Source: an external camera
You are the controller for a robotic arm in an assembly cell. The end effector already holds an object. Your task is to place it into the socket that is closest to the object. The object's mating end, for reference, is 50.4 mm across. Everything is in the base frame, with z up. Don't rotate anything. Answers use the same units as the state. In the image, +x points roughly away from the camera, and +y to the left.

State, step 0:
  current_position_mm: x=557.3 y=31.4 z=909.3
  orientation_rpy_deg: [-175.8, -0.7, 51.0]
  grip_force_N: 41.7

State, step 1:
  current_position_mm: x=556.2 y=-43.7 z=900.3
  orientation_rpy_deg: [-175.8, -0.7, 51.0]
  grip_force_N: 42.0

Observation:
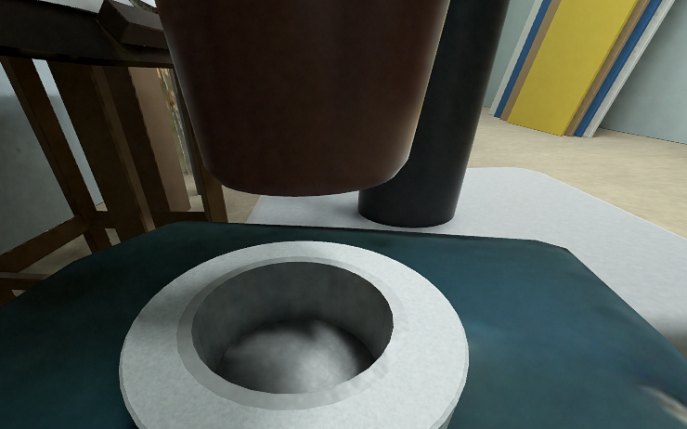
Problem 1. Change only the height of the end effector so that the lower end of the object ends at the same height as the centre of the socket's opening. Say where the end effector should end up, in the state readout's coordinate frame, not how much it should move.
x=556.2 y=-43.7 z=867.8
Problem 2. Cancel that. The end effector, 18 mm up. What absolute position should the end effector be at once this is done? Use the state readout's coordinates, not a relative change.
x=556.2 y=-43.7 z=918.3
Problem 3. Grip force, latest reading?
42.0 N
